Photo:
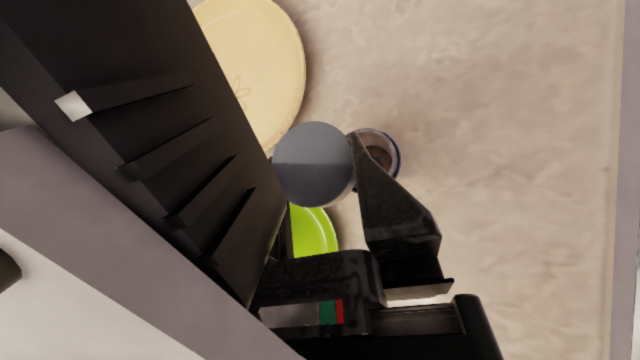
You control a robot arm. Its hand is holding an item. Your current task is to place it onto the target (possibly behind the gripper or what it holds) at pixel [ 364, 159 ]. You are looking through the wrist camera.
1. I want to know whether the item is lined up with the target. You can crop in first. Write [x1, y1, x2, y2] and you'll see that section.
[210, 60, 460, 310]
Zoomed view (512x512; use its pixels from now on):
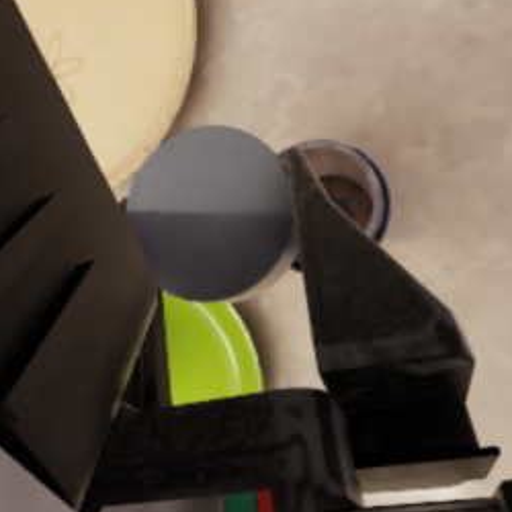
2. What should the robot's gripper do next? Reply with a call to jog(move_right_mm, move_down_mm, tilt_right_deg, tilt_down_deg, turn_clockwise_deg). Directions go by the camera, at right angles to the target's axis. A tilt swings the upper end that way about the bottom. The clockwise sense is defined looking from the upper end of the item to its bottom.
jog(26.2, -6.5, 2, 6, 0)
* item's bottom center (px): x=224, y=222
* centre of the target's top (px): x=315, y=202
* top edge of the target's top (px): x=315, y=138
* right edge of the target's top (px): x=382, y=201
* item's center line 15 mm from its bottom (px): x=207, y=213
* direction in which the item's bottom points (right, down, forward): [0.30, 0.11, 0.95]
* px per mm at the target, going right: 3.2
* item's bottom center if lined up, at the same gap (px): x=311, y=198
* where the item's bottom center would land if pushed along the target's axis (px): x=236, y=224
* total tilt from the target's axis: 6.7 degrees
